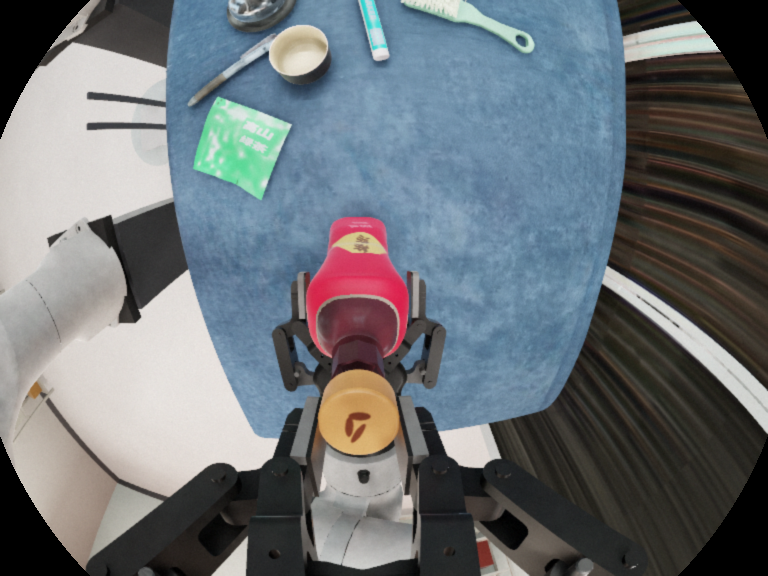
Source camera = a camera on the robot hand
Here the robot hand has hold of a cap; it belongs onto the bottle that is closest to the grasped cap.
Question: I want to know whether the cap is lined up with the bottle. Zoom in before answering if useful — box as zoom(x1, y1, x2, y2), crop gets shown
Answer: zoom(270, 300, 430, 460)
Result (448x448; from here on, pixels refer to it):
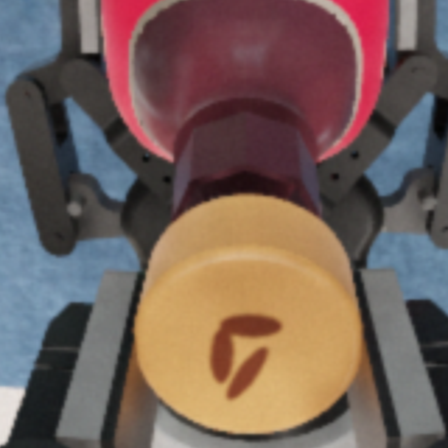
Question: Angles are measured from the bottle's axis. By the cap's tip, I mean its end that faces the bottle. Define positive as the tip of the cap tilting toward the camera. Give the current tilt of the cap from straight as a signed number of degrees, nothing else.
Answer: -20.5
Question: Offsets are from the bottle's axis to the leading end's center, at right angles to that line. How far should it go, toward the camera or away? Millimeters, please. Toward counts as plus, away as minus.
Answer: -2 mm
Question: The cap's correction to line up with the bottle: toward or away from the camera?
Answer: Away
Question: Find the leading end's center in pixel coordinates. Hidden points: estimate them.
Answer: (249, 286)
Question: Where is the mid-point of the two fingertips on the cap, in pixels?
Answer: (250, 345)
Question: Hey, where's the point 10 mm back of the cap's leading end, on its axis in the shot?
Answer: (248, 320)
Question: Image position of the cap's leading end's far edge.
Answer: (251, 369)
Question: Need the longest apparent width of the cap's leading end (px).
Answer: 204 px
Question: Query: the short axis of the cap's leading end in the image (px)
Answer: 175 px
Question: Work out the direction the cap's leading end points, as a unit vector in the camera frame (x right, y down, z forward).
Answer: [-0.07, -0.09, 0.99]
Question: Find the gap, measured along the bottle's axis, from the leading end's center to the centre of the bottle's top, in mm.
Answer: 17 mm
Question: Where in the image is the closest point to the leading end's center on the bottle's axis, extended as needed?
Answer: (248, 297)
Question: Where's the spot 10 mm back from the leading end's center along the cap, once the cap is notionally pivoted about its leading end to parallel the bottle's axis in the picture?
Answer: (251, 338)
